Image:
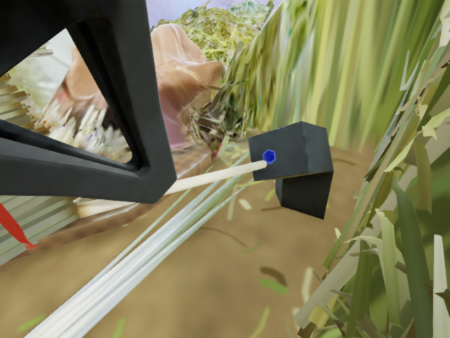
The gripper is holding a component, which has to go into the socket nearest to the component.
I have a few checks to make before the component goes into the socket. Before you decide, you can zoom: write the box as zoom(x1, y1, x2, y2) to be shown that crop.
zoom(200, 120, 300, 220)
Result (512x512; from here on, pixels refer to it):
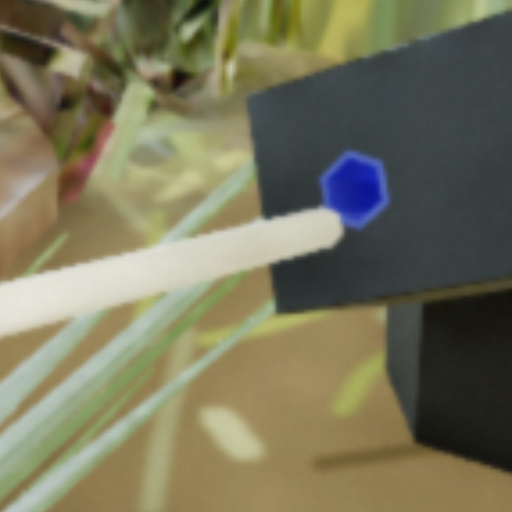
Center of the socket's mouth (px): [353, 189]
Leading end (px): [327, 226]
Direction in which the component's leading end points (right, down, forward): [0.73, -0.17, 0.66]
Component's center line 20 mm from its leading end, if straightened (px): [223, 226]
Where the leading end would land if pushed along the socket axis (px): [342, 226]
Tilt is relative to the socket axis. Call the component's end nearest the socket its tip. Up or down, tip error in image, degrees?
Up 9°
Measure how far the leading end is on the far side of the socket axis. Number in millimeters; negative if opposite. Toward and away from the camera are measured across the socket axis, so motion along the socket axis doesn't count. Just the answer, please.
+1
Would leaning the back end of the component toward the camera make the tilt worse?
No
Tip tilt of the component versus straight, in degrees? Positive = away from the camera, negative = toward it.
-4°
